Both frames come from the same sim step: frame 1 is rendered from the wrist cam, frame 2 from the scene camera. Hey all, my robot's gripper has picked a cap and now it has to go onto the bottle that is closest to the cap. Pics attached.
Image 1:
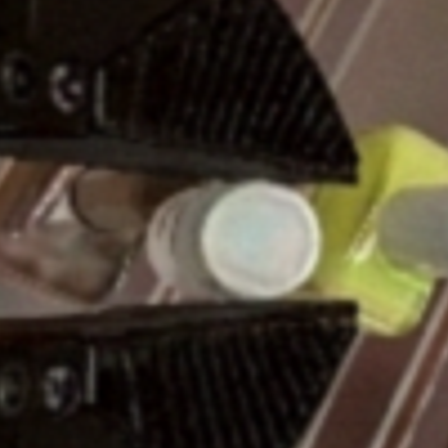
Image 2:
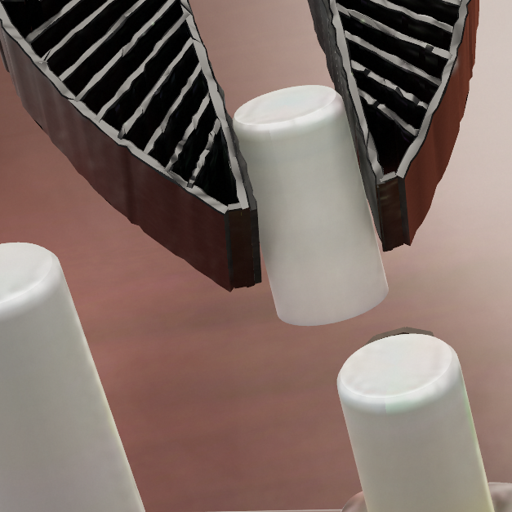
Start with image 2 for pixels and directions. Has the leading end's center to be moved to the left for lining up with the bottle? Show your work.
Leading end at (332, 300), bottle at (397, 350)
Gap along the axis ≈ 11.5 mm
Pushed straight on, it lands at (349, 367)
Its miss has a component of 50.4 px to the left
Scale that way ≈ 6.94 px/mm
Offset = 50.4 / 6.94 = 7.3 mm
Final answer: no
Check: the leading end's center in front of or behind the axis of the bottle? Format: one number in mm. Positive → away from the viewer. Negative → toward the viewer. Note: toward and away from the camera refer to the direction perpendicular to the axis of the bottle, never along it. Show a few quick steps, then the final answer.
Image 2: leading end at (332, 300), bottle at (397, 350)
Image 1: leading end at (205, 242), bottle at (171, 193)
Let g be the gap along the axis, d the offset away from image 2's camera, and s the offset to the right in image 2
s ≈ -7.3 mm
In image 2 it looks 8.9 mm out along the axis: 0.85 g + 0.52 d + 0.01 s = 8.9
In image 1 it looks 4.2 mm out along the axis: 0.33 g - 0.93 d + 0.16 s = 4.2
Solving: g = 11.6 mm, d = -1.7 mm
Final answer: -1.7
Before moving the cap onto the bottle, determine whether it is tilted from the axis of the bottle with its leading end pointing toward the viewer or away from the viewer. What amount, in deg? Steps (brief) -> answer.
If it were straight, the cap would be seen about 60° from end-on
It's seen about 68° from end-on
Its tail end leans 68 - 60 = 8° away from the viewer, so its leading end points toward the viewer
Final answer: 8° toward
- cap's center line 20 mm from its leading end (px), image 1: (241, 241)
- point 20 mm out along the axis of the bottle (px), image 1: (222, 191)
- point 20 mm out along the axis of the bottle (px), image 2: (368, 232)
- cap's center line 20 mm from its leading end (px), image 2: (301, 171)
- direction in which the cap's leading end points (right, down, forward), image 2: [0.21, 0.90, 0.38]
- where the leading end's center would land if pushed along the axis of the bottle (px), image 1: (176, 241)
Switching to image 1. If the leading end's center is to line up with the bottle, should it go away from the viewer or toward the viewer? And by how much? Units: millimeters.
0.8 mm toward
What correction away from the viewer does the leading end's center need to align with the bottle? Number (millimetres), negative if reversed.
-0.8
